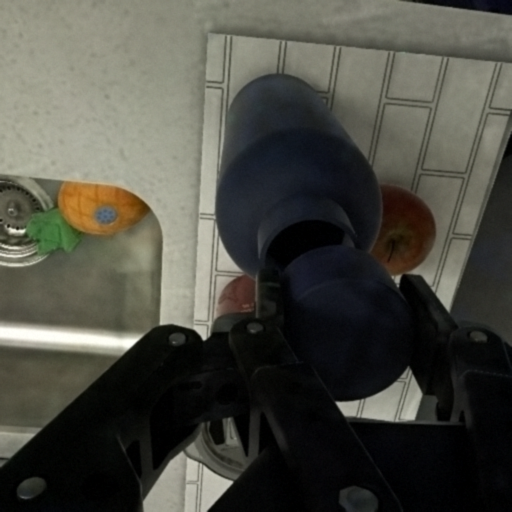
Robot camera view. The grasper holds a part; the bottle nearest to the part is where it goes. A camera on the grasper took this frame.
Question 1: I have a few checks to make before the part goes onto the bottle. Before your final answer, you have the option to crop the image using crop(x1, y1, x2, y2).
crop(210, 140, 470, 400)
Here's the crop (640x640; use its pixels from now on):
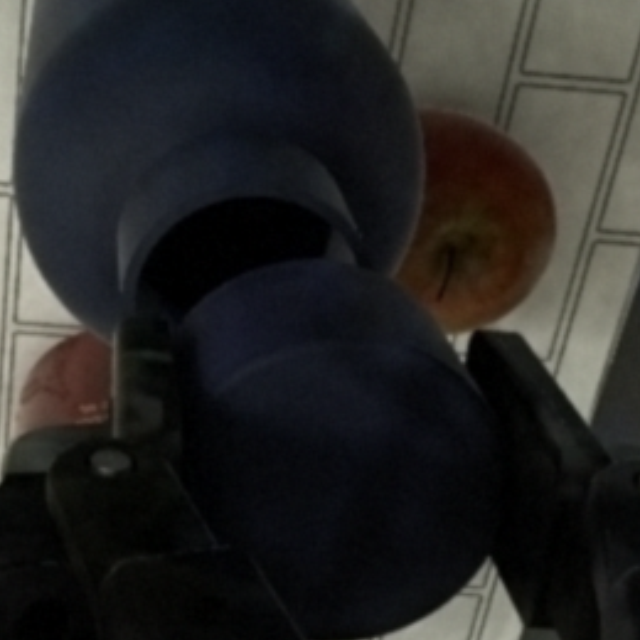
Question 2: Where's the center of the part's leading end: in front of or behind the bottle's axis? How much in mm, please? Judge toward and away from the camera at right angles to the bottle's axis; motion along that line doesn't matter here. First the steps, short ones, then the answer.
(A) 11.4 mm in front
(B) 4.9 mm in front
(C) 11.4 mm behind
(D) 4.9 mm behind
Leading end at (303, 399), bottle at (247, 300)
Gap along the axis ≈ 10.8 mm
Pushed straight on, it lands at (291, 360)
Its miss has a component of 68.6 px away from the viewer
Scale that way ≈ 6.0 px/mm
Offset = 68.6 / 6.0 = 11.4 mm
Final answer: C
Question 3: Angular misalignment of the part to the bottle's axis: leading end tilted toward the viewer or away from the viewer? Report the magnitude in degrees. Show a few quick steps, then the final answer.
Leading end at (303, 399)
20 mm back along its center line: (325, 471)
If it were straight, that would be at (327, 484)
The difference has a component of 13.0 px toward the viewer
At about 6.53 px/mm, that's 13.0 / 6.53 = 2.0 mm
Its back end leans asin(2.0 / 20) = 6° that way, so its leading end points away from the viewer
Final answer: away, 6°
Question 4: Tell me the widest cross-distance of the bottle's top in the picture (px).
256 px
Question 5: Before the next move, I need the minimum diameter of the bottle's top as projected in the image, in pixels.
223 px
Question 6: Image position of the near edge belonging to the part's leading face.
(266, 262)
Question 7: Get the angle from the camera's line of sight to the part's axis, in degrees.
28°
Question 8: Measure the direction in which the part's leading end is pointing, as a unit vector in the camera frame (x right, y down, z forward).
[0.00, -0.36, 0.93]
